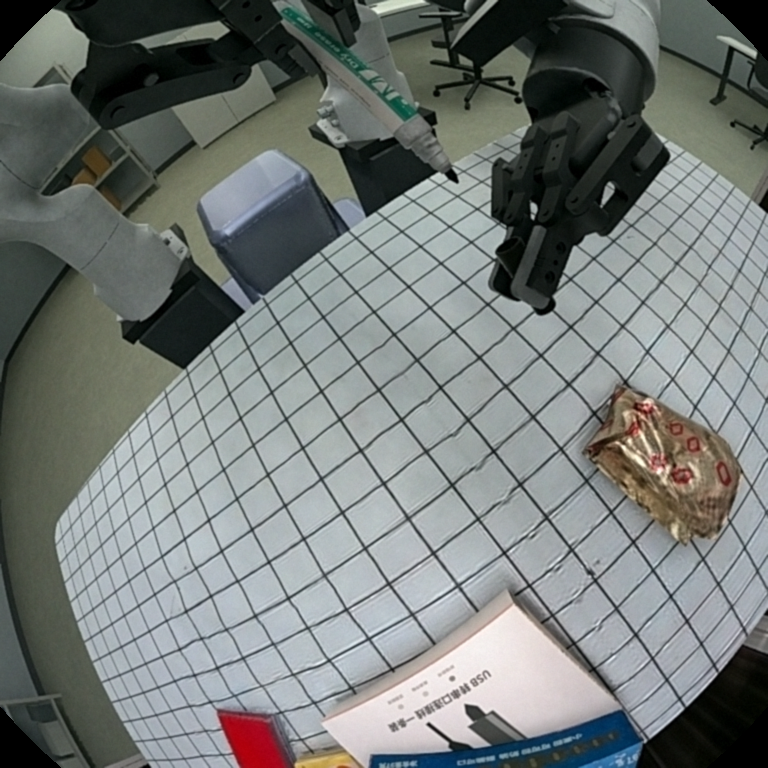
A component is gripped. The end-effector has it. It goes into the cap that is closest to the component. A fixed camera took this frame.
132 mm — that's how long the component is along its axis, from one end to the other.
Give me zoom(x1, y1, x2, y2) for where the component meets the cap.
zoom(370, 120, 560, 310)
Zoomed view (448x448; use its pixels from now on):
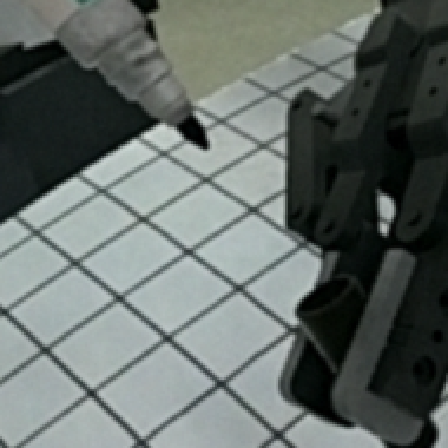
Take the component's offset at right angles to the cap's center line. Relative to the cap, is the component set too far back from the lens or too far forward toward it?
Too far forward toward the lens, 2.8 mm.
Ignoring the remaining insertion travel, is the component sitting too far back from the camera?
No.
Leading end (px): [208, 149]
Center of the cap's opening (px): [323, 294]
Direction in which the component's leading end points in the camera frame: [0.66, 0.65, 0.38]
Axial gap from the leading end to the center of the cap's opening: 39.9 mm
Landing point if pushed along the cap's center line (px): [319, 303]
